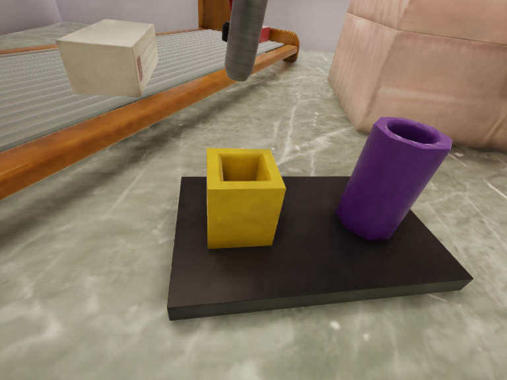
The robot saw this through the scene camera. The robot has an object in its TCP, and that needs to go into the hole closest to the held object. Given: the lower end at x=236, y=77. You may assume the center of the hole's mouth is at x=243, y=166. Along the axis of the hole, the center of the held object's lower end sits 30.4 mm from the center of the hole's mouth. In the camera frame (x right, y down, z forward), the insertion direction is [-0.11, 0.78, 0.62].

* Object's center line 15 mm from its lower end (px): x=247, y=15
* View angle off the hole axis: 57°
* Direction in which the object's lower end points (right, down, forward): [-0.22, 0.69, 0.69]
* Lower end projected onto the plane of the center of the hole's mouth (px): x=231, y=167
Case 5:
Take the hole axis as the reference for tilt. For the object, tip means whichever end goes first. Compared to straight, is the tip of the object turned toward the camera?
No
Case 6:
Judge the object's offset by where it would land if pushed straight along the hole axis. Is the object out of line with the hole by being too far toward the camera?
Yes
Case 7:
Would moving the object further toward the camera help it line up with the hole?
No
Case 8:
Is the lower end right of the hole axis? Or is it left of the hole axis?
Left
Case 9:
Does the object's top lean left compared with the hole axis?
No
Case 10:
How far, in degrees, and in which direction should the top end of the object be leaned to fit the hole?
6° to the left
